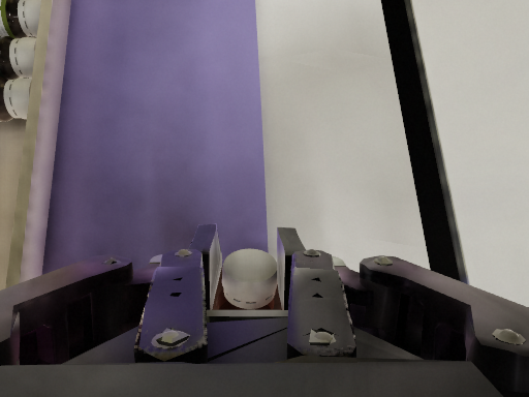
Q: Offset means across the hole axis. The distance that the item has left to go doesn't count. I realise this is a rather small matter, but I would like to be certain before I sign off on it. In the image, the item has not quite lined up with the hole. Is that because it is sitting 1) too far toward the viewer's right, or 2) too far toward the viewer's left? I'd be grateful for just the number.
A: 1
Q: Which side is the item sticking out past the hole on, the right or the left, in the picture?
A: right
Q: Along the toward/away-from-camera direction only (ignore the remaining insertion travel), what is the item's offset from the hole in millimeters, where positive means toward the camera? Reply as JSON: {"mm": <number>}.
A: {"mm": -3.3}
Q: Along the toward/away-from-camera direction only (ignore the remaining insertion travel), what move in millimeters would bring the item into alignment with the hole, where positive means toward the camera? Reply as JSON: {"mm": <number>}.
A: {"mm": 3.3}
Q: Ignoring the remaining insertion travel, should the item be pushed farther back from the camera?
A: No.
